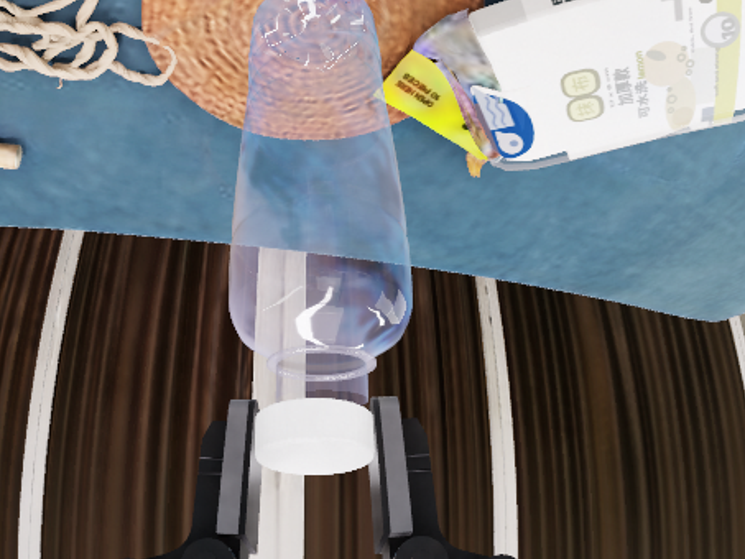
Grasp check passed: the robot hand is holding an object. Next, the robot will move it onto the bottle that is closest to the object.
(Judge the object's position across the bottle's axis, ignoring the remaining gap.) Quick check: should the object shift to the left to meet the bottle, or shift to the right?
It should shift to the right.
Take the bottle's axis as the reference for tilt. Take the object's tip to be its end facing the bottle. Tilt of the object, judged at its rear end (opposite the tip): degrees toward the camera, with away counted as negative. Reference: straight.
11°
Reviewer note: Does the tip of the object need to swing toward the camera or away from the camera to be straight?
The tip needs to swing 11° toward the camera.
